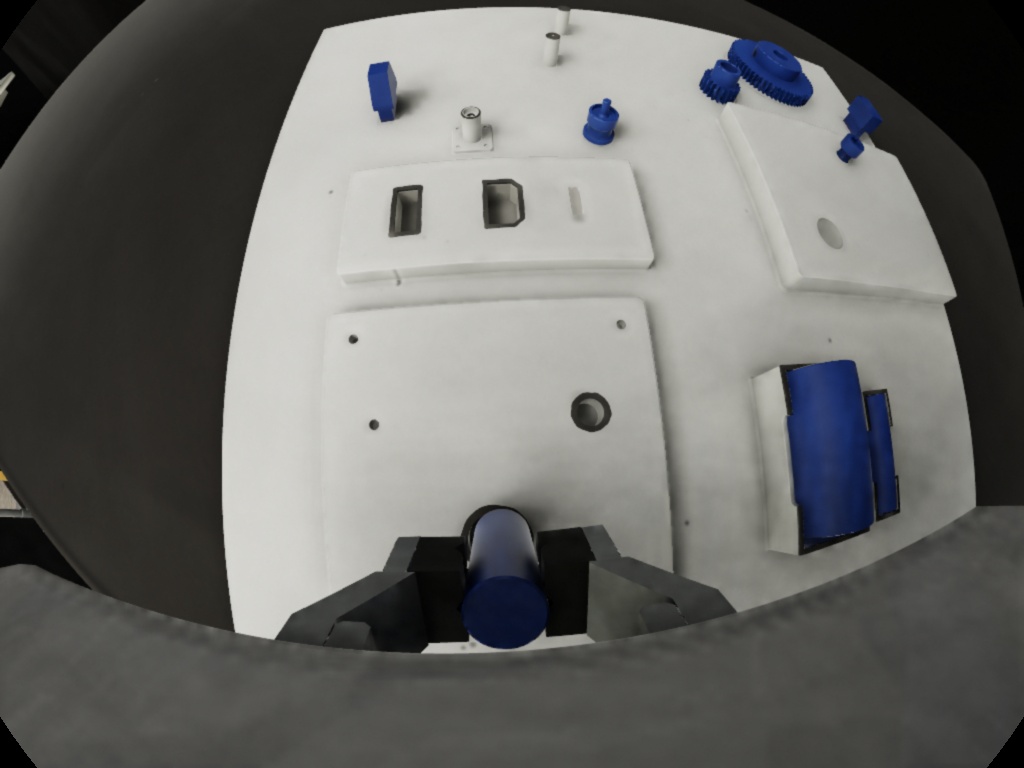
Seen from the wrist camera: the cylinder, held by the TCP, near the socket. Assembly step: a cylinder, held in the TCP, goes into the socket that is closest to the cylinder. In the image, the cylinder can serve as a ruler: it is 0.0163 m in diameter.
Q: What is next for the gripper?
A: Tilt the cylinder's tail end 10° up in the image, pivoting on its leading end. Move the cylinder 0.0014 m left and 0.0023 m down in the image. Then push it straight in.

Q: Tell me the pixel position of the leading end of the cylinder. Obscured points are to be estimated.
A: (502, 534)

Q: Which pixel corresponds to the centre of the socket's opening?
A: (497, 540)

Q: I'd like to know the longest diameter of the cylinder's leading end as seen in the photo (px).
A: 55

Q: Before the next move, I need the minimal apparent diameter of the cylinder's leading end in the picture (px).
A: 51

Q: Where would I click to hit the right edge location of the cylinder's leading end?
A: (529, 534)

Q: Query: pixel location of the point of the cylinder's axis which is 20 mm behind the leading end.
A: (503, 558)

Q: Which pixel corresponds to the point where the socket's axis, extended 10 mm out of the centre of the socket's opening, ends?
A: (497, 545)

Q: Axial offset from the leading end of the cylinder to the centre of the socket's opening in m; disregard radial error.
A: Hard to tell when looking along the axis: roughly 0.0000 to 0.0070 m. A side view would settle it.

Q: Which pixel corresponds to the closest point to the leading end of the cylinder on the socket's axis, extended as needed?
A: (497, 542)

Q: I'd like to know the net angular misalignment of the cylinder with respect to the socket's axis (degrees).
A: 10
